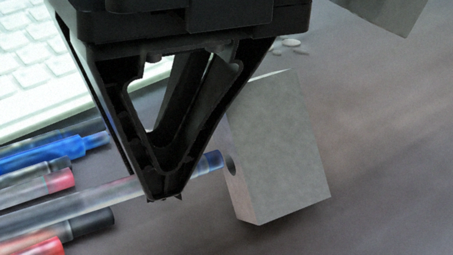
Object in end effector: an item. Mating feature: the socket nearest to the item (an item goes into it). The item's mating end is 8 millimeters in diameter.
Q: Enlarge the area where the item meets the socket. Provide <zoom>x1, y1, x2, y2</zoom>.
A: <zoom>170, 110, 270, 210</zoom>
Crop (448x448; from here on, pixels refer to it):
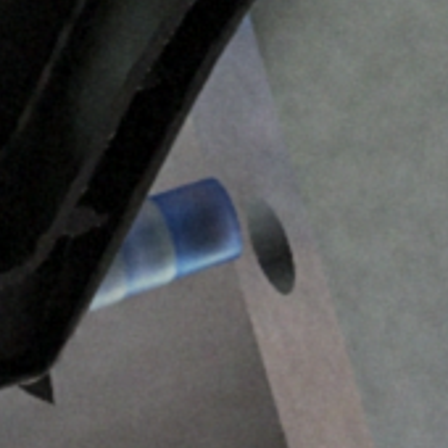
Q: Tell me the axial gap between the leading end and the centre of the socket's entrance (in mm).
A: 3.1 mm
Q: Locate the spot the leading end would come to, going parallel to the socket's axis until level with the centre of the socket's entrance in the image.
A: [258, 205]
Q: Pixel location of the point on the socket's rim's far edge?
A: [253, 250]
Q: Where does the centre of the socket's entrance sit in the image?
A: [270, 244]
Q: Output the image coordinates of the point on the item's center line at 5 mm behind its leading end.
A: [176, 233]
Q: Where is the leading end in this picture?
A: [227, 216]
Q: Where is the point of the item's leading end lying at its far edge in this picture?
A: [213, 222]
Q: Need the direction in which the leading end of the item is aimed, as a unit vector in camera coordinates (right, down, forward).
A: [0.89, -0.27, 0.37]
